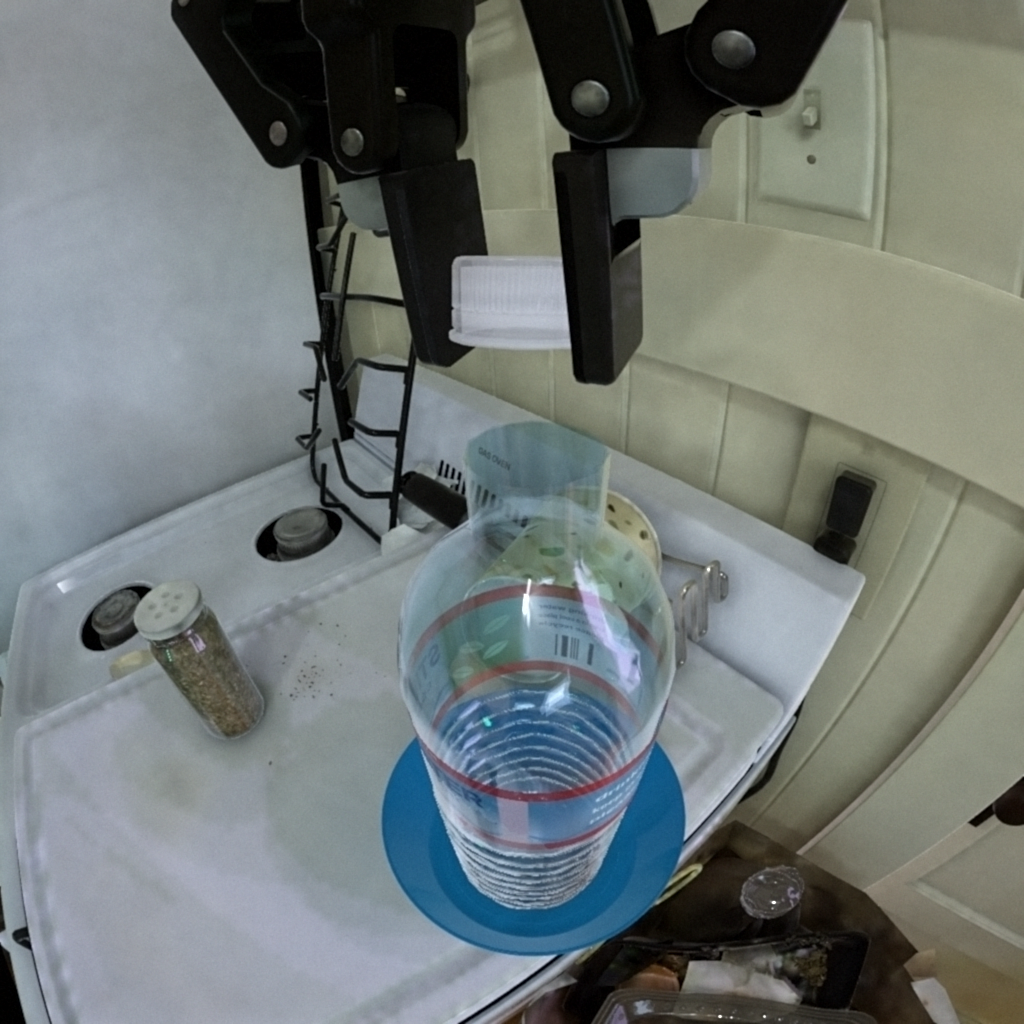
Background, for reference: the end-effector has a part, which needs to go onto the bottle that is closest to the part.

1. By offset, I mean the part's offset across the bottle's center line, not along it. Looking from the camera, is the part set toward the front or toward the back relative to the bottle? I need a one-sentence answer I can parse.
It is set toward the back.

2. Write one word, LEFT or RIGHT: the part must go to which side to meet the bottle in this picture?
RIGHT

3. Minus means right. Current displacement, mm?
1.1 mm

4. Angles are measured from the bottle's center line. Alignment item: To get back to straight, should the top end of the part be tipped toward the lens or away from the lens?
The top end should be tipped 5° toward the lens.

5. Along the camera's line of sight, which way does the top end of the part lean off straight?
Away from the camera

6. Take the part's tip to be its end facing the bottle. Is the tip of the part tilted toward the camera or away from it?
toward

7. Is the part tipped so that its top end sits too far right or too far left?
right
